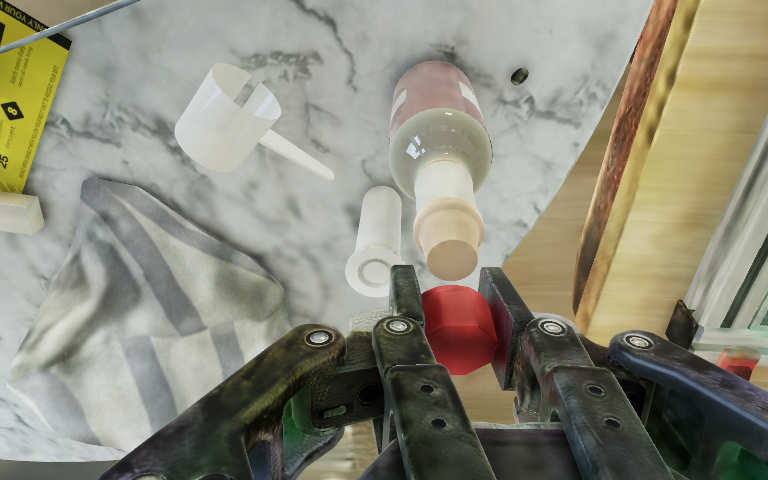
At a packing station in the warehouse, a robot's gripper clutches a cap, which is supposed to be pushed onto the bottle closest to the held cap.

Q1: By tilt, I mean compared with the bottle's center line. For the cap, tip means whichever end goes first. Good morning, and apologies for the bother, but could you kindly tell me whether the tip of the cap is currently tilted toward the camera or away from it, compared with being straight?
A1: Toward
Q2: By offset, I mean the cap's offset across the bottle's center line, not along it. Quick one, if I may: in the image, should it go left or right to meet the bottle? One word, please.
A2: right
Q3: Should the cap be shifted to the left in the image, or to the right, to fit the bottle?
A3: It should be shifted to the right.
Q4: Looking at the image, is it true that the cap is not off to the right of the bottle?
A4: Yes
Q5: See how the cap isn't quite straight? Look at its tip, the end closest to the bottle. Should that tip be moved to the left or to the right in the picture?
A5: Right
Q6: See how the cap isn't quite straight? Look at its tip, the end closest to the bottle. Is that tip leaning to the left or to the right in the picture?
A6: Left
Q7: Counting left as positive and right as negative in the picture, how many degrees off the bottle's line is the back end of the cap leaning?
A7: -2.7°
